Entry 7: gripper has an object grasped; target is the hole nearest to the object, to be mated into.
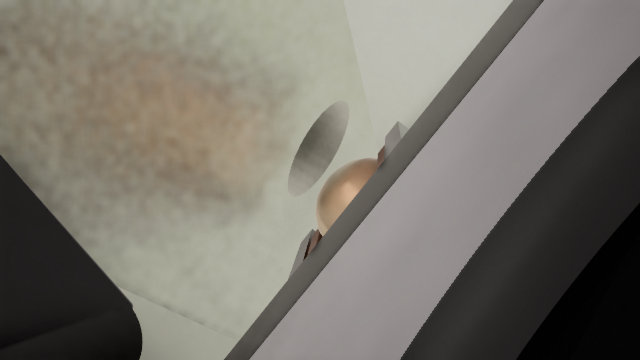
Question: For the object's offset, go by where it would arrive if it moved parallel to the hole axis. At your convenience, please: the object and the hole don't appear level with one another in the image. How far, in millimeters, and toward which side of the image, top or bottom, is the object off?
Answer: Toward the bottom, 3 mm
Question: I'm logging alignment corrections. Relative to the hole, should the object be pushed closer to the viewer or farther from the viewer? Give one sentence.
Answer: It should be pushed farther from the viewer.
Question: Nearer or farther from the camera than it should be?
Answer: nearer
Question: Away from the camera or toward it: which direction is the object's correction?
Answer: Away from the camera.
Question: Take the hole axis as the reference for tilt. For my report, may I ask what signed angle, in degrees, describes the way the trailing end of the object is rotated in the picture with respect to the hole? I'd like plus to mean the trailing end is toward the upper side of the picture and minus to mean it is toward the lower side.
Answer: -13°
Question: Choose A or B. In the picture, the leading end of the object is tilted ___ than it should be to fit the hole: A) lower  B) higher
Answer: B
